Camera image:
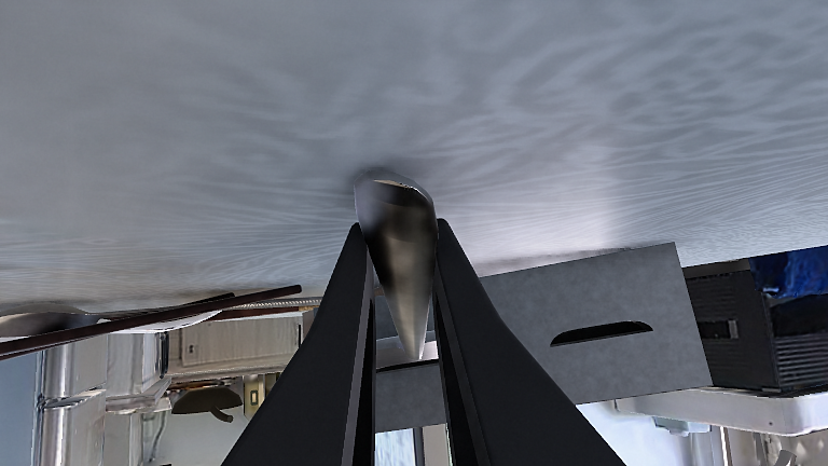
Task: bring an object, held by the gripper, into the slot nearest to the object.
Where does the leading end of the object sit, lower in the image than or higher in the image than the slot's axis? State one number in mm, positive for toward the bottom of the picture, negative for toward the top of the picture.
-0.6
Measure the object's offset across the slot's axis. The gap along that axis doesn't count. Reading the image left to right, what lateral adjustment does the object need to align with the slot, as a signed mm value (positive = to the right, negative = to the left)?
-0.8 mm
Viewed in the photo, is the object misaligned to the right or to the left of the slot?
Right
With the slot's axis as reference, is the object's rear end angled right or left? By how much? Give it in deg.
right, 10°
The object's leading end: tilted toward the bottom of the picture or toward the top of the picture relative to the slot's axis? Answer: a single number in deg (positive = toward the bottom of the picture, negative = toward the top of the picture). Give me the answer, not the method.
13
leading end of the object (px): (412, 362)
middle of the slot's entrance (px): (414, 362)
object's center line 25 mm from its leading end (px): (411, 352)
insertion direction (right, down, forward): [0.18, 0.16, 0.97]
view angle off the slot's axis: 12°
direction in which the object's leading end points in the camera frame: [0.02, 0.38, 0.93]
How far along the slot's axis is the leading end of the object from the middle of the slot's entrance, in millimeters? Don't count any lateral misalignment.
Hard to tell from nearly end-on: about 0 to 24 mm. A look from the side would settle it.
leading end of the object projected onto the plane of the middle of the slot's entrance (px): (415, 360)
